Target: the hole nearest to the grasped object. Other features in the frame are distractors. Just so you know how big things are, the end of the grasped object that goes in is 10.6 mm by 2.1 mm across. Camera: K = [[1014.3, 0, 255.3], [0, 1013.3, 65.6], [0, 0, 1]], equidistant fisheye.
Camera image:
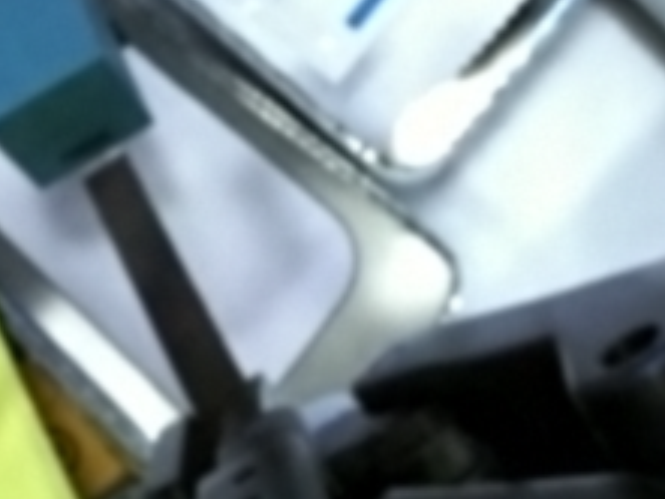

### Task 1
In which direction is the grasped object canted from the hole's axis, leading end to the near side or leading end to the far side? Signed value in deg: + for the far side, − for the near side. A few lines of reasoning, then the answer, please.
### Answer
If it were straight, the grasped object would be seen about 51° from end-on
It's seen about 56° from end-on
Its rear end leans 56 - 51 = 5° to the far side, so its leading end points to the near side
Final answer: -5
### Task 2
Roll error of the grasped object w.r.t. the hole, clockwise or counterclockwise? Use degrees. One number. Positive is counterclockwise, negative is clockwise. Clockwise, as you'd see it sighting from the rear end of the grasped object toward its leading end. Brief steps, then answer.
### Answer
Across its leading end, its midline runs from [82, 179] to [126, 153]
Matched to the hole, that would run from [83, 179] to [125, 152]
So it's rolled about 2° clockwise
Final answer: -2
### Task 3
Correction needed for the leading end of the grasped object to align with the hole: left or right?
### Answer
left
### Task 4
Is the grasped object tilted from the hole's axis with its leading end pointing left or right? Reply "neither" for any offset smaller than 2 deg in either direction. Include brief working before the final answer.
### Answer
Leading end at [104, 166]
50 mm back along its center line: [209, 371]
If it were straight, that would be at [191, 369]
The difference has a component of 16.7 px right
At about 5.61 px/mm, that's 16.7 / 5.61 = 3.0 mm
Its rear end leans asin(3.0 / 50) = 3° that way, so its leading end points left
Final answer: left
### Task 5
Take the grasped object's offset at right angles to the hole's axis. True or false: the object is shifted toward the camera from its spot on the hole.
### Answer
True
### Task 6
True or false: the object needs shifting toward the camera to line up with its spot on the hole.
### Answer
False
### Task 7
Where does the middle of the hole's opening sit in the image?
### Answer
[85, 147]
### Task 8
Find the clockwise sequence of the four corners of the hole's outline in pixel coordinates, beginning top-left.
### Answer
[59, 156], [105, 129], [111, 137], [65, 164]
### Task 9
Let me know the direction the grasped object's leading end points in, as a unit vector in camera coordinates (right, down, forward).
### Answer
[-0.45, -0.69, 0.57]
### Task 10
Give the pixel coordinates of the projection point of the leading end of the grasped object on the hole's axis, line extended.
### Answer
[98, 179]
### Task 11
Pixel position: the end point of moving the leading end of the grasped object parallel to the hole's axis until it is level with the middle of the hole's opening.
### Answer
[91, 134]
